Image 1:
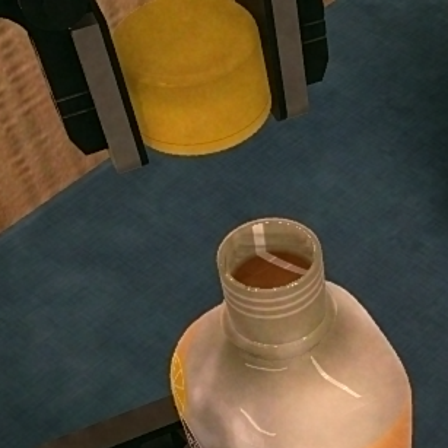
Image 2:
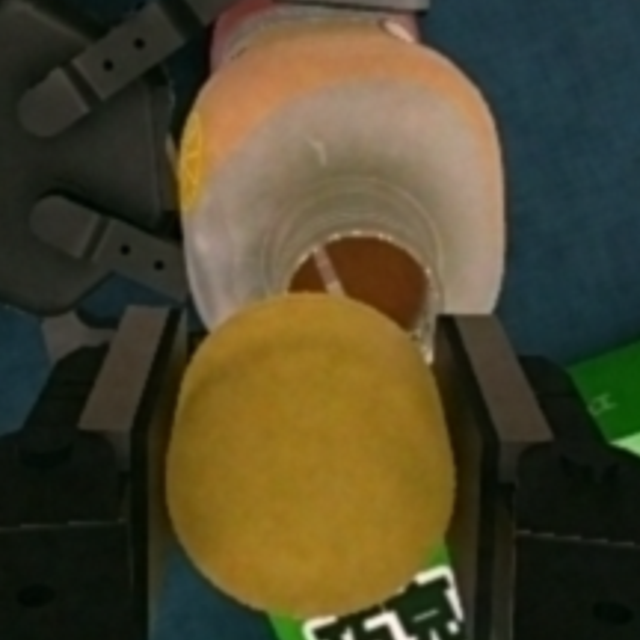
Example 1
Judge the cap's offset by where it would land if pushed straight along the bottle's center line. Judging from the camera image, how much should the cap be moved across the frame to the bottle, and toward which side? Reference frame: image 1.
10 mm toward the right

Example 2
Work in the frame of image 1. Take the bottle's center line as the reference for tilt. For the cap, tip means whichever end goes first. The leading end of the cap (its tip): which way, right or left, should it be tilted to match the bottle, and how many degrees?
Left, 1.8°
